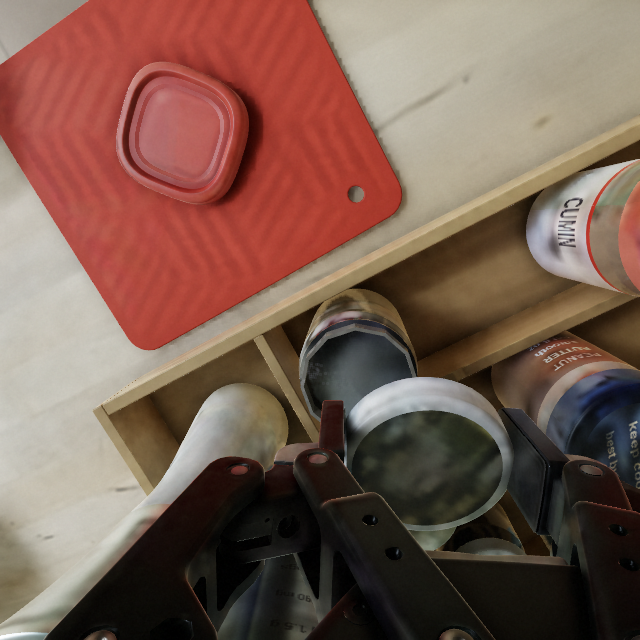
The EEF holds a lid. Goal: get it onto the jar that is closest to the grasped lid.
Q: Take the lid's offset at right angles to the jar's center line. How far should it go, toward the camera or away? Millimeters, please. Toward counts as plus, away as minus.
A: +10.3 mm

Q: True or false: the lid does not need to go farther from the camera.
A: True

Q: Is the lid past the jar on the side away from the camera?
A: Yes

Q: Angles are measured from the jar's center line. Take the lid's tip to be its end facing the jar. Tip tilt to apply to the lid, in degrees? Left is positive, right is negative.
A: +3°

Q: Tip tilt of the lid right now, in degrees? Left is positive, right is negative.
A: -3°

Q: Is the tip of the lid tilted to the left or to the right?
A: The tip is tilted to the right.

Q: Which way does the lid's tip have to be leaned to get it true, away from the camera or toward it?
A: Away

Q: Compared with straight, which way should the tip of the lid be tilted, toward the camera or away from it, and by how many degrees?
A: Away from the camera, 14°

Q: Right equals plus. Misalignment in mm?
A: 18.8 mm
